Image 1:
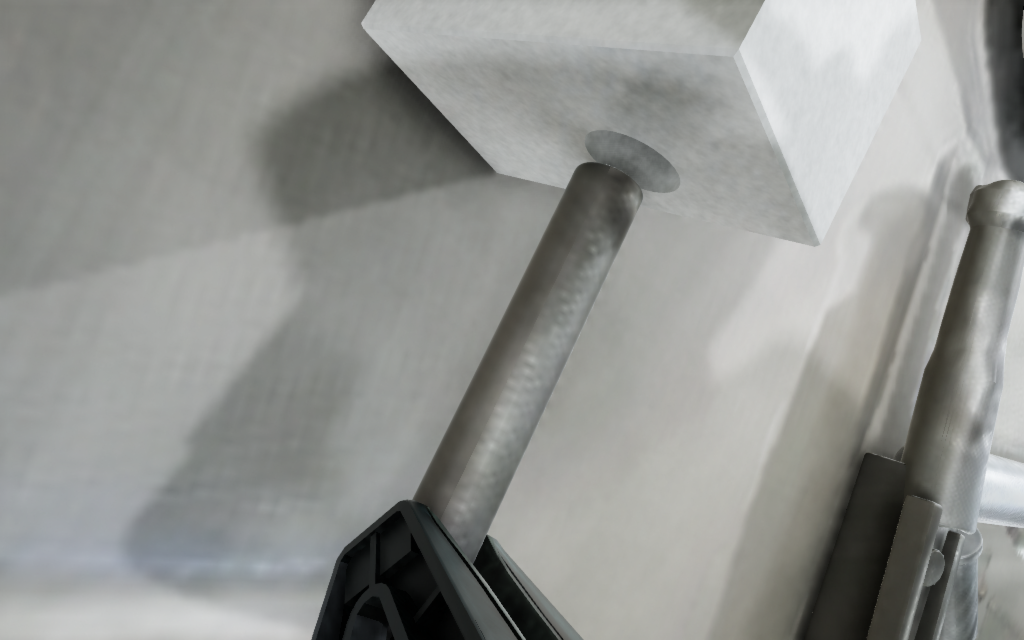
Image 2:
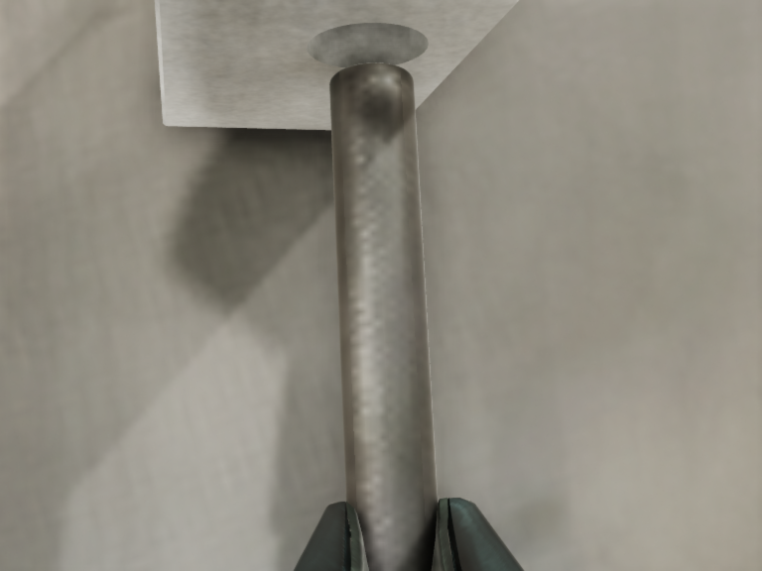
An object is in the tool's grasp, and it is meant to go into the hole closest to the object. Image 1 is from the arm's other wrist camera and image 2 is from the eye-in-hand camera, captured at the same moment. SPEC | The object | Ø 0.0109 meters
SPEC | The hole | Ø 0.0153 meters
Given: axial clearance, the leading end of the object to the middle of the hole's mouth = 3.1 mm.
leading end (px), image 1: [610, 181]
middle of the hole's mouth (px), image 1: [631, 162]
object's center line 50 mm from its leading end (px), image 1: [459, 495]
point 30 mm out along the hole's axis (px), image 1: [533, 342]
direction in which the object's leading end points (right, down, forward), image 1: [0.43, -0.88, 0.22]
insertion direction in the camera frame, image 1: [0.48, -0.86, 0.16]
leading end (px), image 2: [371, 78]
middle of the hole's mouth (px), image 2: [367, 47]
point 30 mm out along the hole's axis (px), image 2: [378, 283]
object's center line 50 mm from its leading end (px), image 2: [390, 472]
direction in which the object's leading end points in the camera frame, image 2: [-0.05, -0.99, 0.16]
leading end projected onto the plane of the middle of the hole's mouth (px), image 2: [370, 54]
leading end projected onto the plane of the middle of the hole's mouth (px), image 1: [620, 163]

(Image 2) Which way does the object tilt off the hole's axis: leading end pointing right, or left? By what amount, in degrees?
0 deg

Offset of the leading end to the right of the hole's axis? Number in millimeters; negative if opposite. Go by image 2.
0.3

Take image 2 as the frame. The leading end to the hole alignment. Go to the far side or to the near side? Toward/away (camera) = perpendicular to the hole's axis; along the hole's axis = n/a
near side

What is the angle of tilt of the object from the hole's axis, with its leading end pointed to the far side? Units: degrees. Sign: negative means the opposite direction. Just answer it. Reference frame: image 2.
5

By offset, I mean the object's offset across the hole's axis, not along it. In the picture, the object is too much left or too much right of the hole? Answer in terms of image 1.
Too much left

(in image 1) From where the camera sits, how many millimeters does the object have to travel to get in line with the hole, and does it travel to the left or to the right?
1.4 mm, to the right
